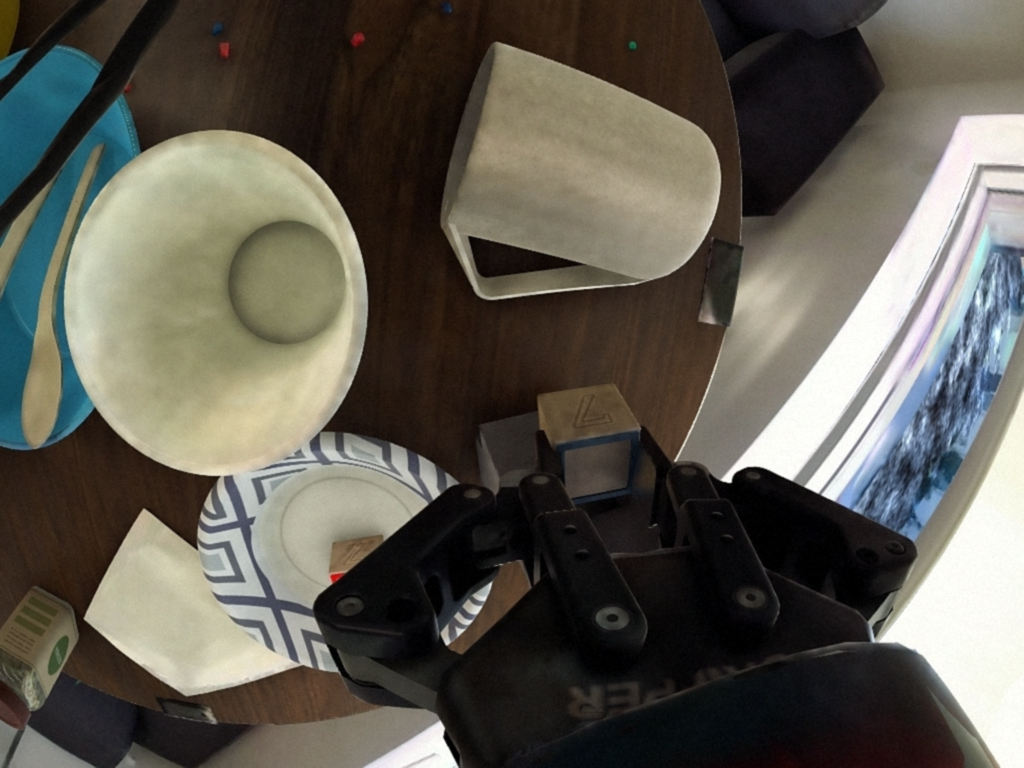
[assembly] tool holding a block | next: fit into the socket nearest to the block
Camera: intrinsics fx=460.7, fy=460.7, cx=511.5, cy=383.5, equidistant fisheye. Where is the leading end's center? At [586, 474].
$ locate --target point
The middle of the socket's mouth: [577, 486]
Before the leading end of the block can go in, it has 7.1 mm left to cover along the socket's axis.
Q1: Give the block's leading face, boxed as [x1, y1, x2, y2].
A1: [540, 444, 636, 509]
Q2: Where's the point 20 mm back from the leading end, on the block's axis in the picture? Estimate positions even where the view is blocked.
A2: [587, 433]
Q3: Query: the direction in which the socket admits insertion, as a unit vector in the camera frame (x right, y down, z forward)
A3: [0.08, 0.84, 0.54]
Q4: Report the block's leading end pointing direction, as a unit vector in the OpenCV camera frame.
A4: [0.08, 0.85, 0.52]
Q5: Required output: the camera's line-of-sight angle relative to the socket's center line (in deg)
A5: 44
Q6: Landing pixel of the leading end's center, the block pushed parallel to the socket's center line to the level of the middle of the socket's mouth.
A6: [585, 487]
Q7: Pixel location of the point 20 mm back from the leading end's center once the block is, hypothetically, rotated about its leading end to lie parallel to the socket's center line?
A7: [587, 434]
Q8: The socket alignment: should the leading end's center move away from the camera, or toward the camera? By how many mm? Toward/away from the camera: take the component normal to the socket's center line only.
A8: 0.4 mm away
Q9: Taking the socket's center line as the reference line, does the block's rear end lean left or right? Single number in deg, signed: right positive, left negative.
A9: 0
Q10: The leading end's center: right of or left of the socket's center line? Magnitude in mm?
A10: 3.2 mm right
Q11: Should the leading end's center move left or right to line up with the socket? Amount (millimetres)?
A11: 3.2 mm left
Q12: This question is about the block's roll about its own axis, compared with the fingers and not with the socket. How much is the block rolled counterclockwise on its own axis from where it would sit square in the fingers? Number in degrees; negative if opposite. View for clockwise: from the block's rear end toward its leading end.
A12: 7
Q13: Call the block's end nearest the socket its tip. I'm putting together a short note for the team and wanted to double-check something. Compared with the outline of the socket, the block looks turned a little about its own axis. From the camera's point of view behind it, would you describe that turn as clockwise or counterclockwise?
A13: Clockwise
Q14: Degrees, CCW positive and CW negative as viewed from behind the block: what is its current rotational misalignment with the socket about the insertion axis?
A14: -8°
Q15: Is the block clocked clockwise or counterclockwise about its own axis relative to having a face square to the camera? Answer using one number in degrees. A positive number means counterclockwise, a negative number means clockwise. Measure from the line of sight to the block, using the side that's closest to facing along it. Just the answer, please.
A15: 16
